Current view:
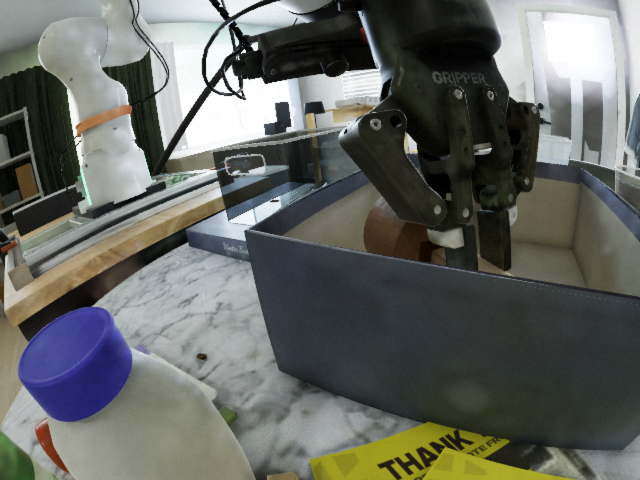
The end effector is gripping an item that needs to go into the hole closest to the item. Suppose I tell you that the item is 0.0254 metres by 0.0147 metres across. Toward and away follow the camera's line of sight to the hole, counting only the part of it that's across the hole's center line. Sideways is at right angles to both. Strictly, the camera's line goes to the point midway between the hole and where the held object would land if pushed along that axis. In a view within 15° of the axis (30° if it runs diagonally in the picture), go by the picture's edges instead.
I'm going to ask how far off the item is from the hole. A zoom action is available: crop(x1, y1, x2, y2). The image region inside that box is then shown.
crop(400, 200, 500, 300)
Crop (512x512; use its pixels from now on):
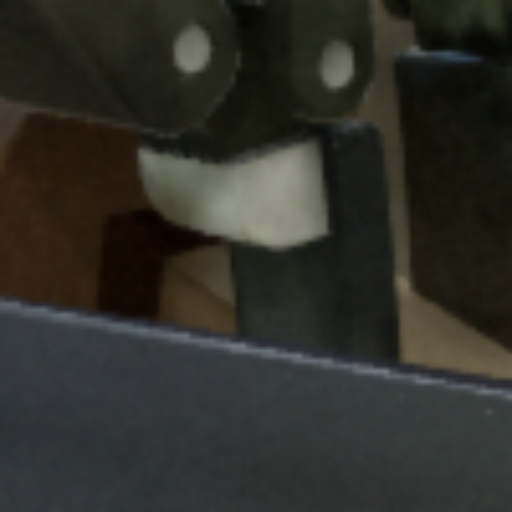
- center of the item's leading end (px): (230, 285)
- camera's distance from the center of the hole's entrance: 20.4 cm
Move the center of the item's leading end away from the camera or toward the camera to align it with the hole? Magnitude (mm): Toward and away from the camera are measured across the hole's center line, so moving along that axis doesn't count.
8 mm toward
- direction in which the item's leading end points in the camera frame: [-0.30, -0.37, 0.88]
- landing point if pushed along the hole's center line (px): (215, 275)
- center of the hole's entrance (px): (180, 256)
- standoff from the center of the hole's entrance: 3 mm
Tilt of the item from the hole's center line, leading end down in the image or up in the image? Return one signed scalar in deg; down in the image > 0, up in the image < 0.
-0.1
